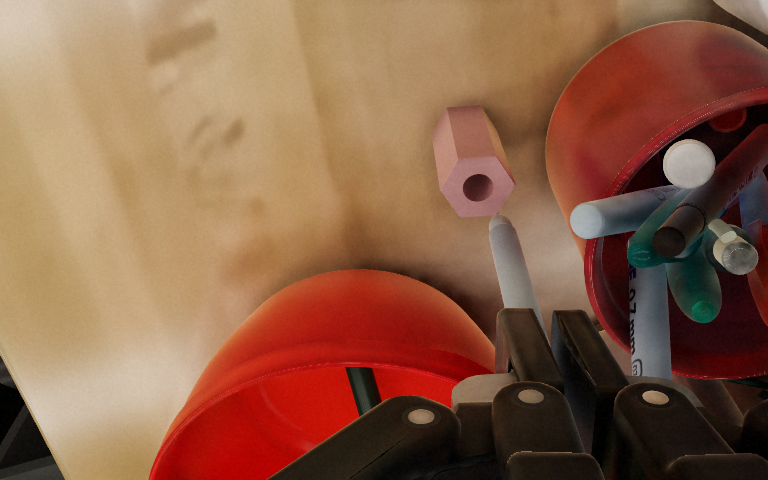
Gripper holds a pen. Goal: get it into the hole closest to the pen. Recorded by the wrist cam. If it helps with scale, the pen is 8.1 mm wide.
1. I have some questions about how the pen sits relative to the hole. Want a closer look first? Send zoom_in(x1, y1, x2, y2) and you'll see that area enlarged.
zoom_in(430, 130, 560, 260)
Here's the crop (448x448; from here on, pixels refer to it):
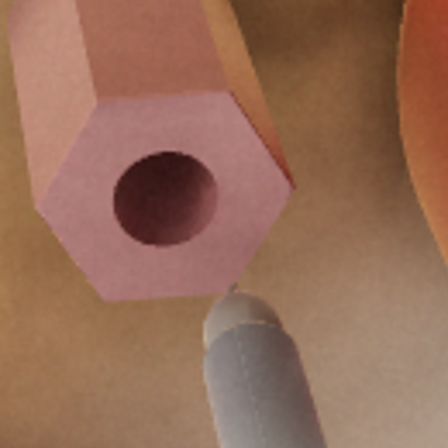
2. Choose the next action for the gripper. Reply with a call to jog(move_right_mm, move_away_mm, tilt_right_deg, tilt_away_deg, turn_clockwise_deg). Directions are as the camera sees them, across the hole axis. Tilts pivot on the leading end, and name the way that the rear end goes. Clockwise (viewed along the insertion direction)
jog(-3.6, -8.0, 1, 0, 0)
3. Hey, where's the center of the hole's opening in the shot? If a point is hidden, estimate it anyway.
[165, 199]
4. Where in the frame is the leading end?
[231, 285]
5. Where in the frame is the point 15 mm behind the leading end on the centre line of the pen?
[253, 370]
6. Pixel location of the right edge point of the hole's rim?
[217, 185]
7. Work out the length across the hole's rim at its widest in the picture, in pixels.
106
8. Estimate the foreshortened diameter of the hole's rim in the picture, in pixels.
94
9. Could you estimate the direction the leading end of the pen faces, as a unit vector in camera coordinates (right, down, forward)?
[0.01, -0.50, 0.87]
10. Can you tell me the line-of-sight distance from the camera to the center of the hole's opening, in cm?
23.2 cm
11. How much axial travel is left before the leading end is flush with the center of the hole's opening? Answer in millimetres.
3.7 mm
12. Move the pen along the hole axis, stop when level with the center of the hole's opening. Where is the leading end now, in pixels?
[225, 266]
